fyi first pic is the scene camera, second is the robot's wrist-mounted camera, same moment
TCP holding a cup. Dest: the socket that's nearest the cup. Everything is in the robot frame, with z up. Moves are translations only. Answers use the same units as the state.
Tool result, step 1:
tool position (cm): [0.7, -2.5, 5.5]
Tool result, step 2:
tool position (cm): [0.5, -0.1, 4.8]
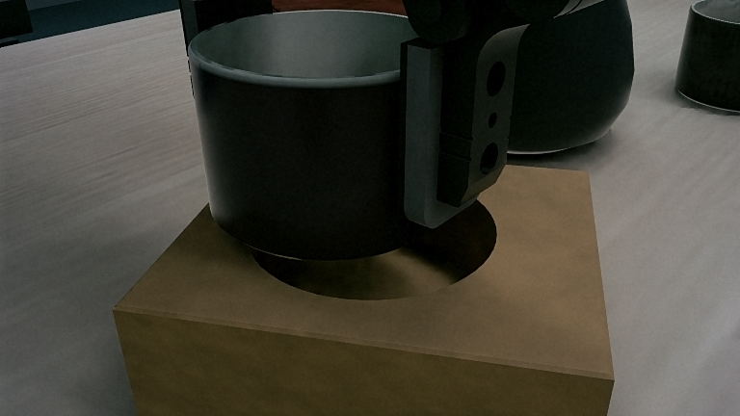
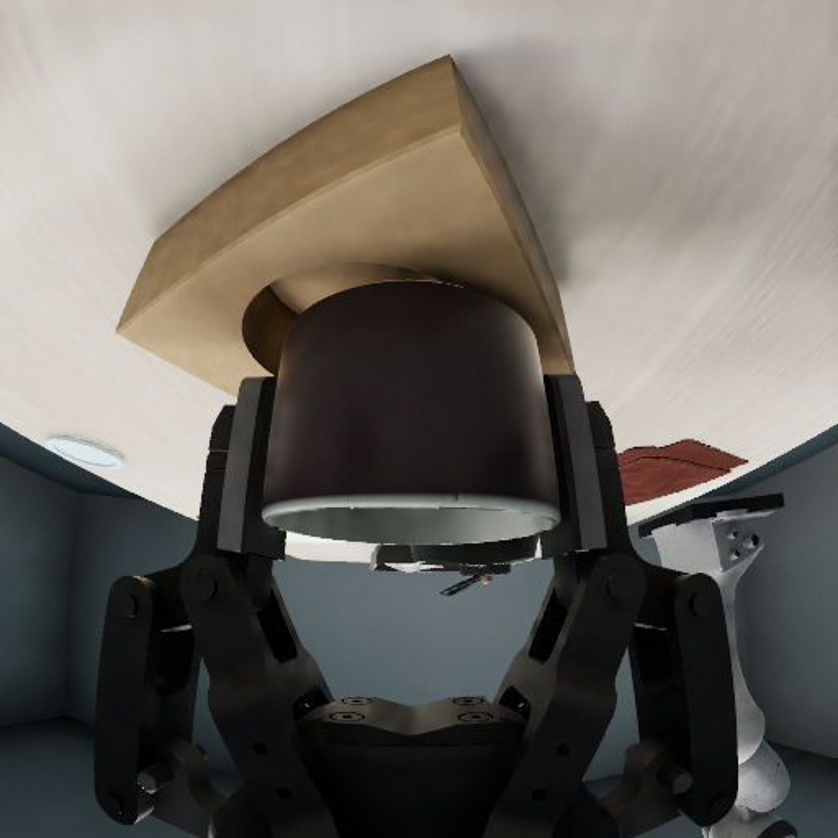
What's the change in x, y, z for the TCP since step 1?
[-0.2, 2.4, -0.7]
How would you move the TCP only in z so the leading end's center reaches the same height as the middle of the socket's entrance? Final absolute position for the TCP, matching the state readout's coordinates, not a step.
[0.5, -0.1, 4.5]
